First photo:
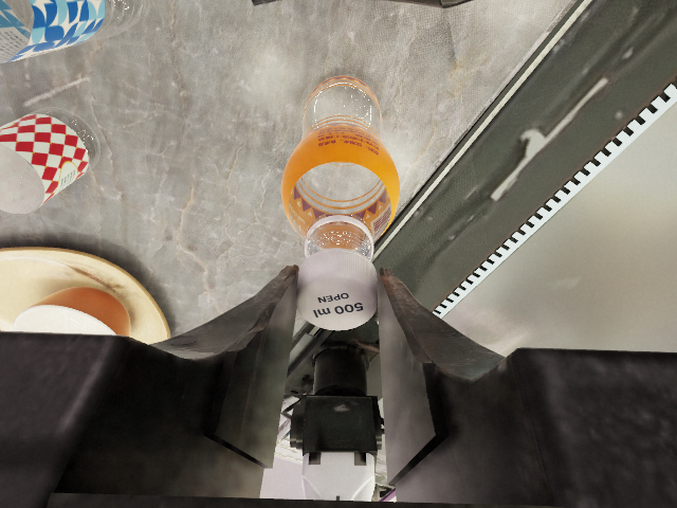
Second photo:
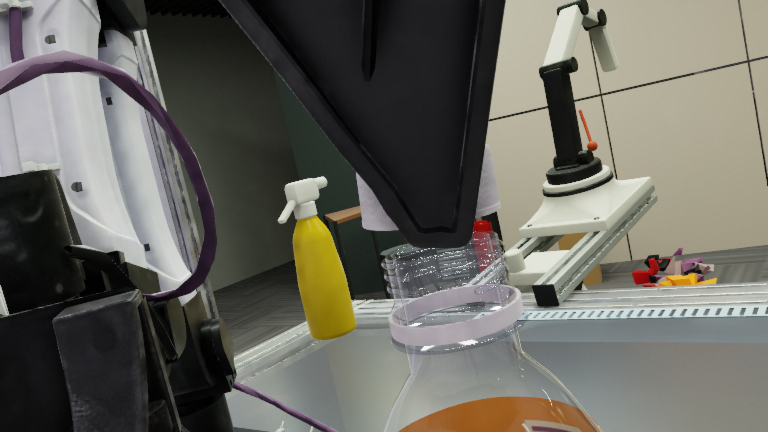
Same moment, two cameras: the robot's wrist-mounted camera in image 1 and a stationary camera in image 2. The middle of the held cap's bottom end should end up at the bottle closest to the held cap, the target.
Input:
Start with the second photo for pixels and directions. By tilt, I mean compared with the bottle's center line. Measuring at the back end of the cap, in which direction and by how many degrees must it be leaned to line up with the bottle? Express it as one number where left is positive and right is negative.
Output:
+4°
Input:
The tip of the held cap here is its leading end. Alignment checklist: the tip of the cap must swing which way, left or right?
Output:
right
